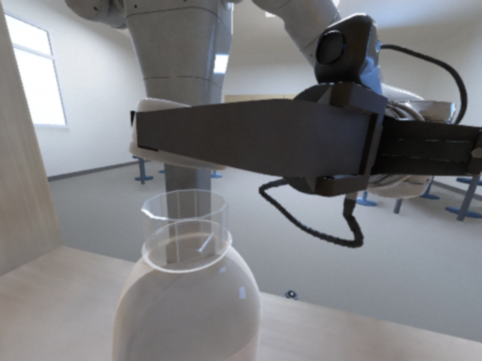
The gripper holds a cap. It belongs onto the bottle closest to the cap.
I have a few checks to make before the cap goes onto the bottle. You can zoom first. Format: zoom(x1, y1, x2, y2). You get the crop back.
zoom(70, 90, 230, 250)
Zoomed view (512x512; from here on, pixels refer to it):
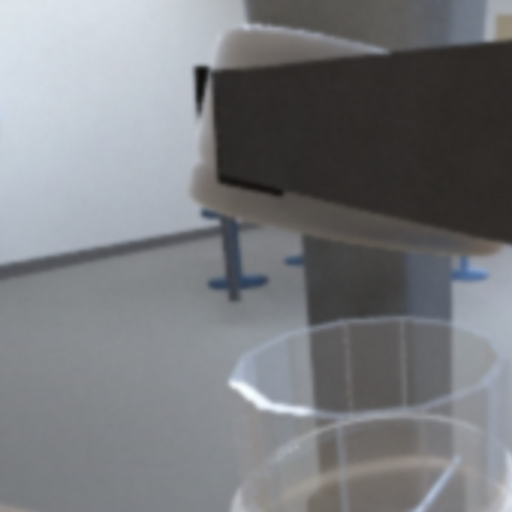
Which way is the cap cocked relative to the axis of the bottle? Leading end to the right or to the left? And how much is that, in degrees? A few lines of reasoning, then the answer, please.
Leading end at (359,225)
10 mm back along its center line: (370,153)
If it were straight, that would be at (355,151)
The difference has a component of 14.7 px to the right
At about 7.68 px/mm, that's 14.7 / 7.68 = 1.9 mm
Its top leans asin(1.9 / 10) = 11° that way, so its leading end points to the left
Answer: 11 degrees left
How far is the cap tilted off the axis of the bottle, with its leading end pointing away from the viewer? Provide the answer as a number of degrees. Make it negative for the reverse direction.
-3
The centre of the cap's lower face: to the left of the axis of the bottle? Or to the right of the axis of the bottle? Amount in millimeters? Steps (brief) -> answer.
Leading end at (359,225), bottle at (378,356)
Gap along the axis ≈ 16.6 mm
Pushed straight on, it lands at (364,337)
Its miss has a component of 12.6 px to the left
Scale that way ≈ 7.41 px/mm
Offset = 12.6 / 7.41 = 1.7 mm
Answer: 1.7 mm left
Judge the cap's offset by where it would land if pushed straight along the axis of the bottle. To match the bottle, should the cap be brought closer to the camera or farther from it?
Closer
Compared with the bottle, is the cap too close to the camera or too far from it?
Too far
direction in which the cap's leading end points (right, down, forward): [-0.20, 0.97, 0.15]
